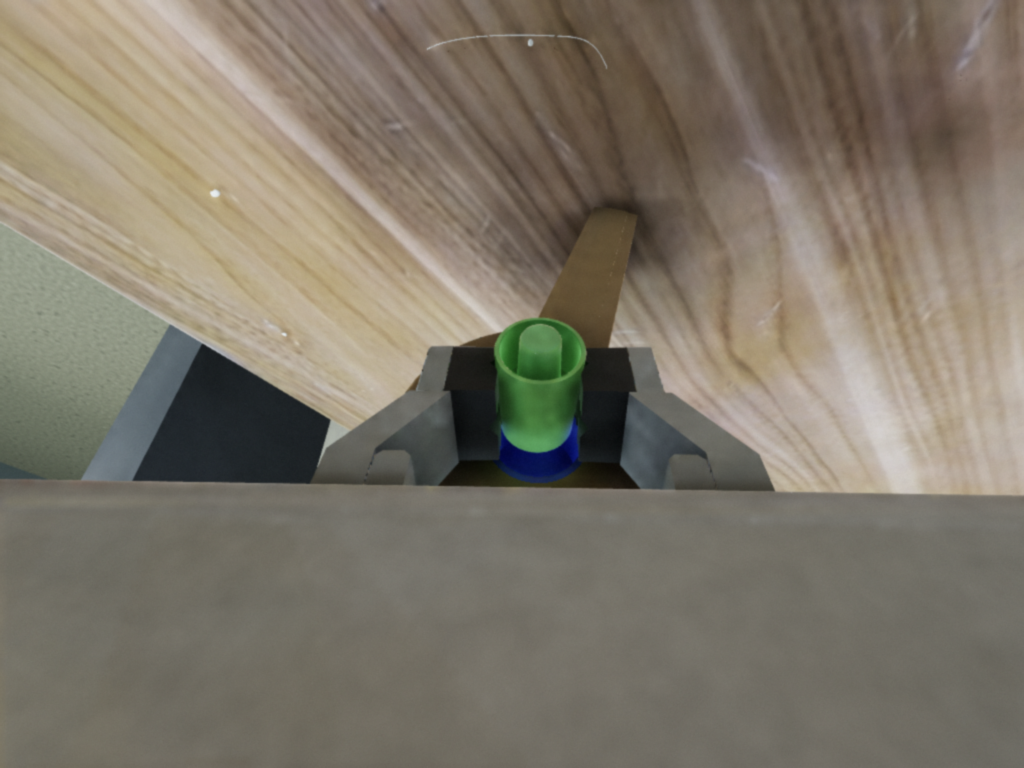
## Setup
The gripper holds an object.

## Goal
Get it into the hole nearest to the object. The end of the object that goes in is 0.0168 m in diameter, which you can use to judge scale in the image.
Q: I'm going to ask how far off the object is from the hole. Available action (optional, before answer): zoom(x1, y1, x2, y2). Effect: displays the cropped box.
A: zoom(420, 300, 620, 500)
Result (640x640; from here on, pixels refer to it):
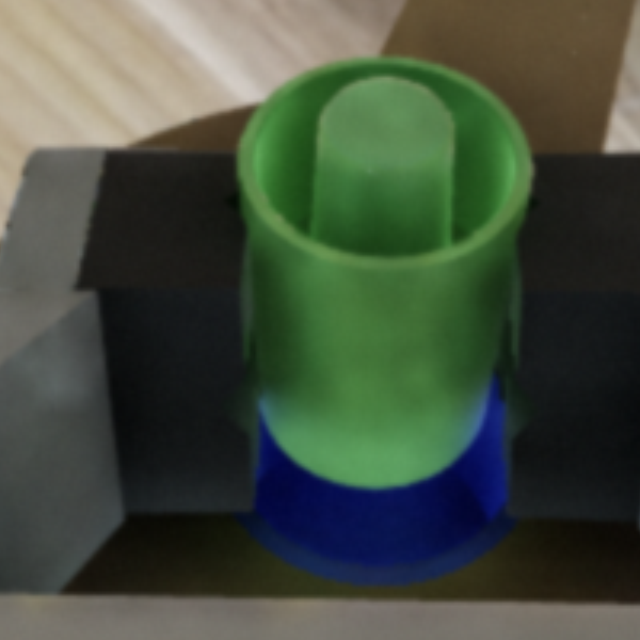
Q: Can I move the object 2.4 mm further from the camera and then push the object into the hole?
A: No. That move goes the wrong way. Move the object 2.4 mm nearer to the camera. Then push it straight in.
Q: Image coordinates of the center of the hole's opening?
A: (374, 435)
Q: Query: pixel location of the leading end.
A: (372, 393)
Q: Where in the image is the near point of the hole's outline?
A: (362, 564)
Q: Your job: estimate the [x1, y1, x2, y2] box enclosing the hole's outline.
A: [228, 317, 520, 565]
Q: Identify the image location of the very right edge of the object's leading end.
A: (486, 403)
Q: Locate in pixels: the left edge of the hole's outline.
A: (229, 420)
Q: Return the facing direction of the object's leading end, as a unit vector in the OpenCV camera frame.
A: [0.00, 0.64, 0.77]
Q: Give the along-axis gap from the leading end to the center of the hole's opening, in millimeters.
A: 1.4 mm
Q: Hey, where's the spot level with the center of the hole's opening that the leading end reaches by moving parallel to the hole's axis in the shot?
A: (371, 404)
